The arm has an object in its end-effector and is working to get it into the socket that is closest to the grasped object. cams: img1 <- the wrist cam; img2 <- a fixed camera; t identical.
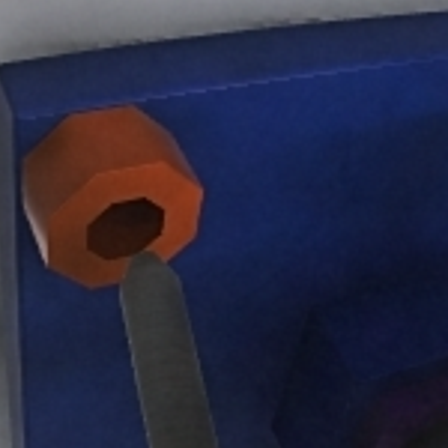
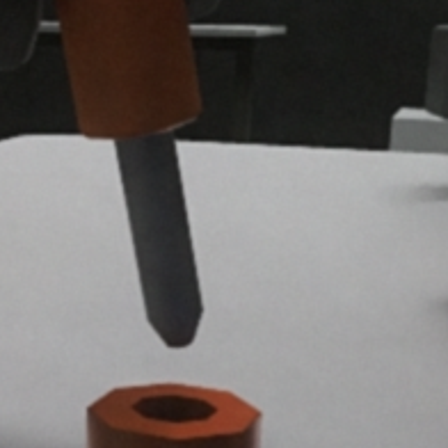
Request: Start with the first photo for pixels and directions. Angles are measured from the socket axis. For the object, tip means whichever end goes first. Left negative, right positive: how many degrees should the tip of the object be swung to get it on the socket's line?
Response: -12°
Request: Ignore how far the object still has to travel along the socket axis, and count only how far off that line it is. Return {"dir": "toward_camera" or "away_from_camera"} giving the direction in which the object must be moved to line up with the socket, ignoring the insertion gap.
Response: {"dir": "away_from_camera"}
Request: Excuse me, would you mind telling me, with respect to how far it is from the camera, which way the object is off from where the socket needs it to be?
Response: Too near the camera
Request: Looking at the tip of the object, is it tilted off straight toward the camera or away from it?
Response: Toward
